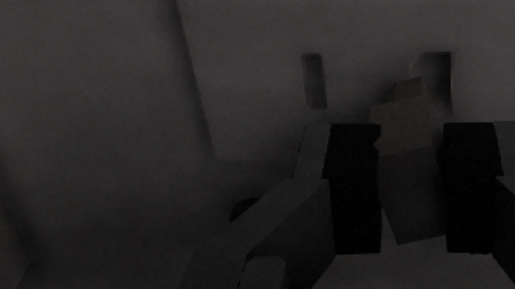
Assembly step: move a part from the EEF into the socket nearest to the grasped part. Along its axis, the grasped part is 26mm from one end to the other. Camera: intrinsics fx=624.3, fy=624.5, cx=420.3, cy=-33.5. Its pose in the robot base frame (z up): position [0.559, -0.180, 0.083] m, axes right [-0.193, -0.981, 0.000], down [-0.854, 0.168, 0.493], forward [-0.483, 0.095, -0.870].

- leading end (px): (414, 111)
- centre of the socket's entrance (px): (431, 84)
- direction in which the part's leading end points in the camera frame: [-0.01, -0.40, 0.92]
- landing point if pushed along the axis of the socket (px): (414, 89)
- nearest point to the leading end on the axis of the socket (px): (432, 105)
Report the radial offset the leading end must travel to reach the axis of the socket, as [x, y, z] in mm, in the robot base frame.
[0.7, -4.2, 0.0]
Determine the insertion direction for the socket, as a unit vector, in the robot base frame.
[0.00, 0.00, -1.00]
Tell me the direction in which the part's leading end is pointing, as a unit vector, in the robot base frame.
[-0.11, 0.03, -0.99]
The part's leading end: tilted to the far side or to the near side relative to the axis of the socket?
far side
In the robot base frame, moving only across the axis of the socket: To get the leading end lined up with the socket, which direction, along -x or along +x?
+x
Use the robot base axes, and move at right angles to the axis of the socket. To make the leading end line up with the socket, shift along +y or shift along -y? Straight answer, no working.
-y
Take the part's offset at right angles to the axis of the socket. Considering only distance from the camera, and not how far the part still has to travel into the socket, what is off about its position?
It is too far from the camera
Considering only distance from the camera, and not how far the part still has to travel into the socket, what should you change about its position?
Move it closer to the camera
